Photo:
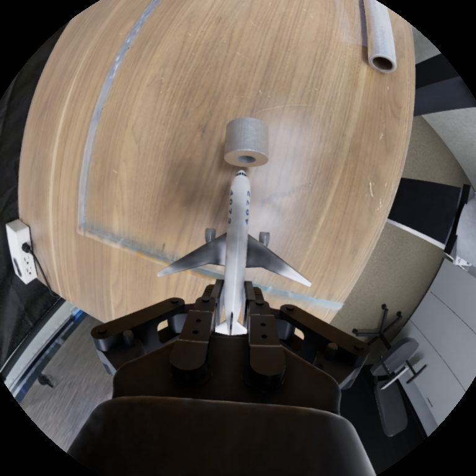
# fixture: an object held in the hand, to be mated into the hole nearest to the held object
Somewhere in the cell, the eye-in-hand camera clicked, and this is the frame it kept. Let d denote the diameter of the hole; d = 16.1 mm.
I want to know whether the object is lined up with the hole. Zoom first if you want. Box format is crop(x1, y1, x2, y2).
crop(190, 130, 310, 250)
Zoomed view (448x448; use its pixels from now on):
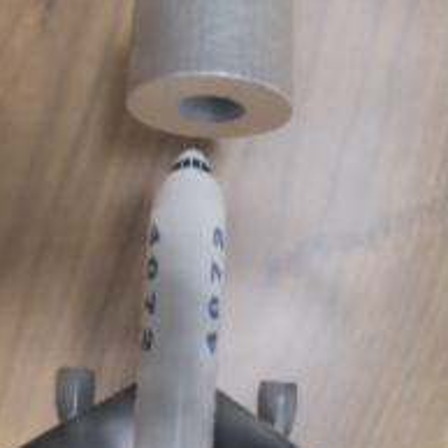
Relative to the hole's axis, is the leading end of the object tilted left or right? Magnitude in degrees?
1° right
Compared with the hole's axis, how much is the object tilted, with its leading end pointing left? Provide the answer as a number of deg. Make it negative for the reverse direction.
-1
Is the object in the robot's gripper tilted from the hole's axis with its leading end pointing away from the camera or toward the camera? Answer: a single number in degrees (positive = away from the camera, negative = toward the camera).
0
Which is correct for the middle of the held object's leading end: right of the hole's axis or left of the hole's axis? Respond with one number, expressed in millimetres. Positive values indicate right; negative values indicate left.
-3
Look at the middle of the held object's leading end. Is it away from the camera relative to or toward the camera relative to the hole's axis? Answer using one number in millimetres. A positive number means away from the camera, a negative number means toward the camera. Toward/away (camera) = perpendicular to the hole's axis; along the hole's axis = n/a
-1
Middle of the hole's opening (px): (209, 109)
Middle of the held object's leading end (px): (192, 149)
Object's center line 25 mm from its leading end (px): (185, 259)
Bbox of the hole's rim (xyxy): [173, 95, 245, 122]
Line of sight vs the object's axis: 70°
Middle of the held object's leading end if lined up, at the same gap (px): (207, 151)
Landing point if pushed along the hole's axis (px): (195, 107)
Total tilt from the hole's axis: 1°
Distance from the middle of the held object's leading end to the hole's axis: 3 mm
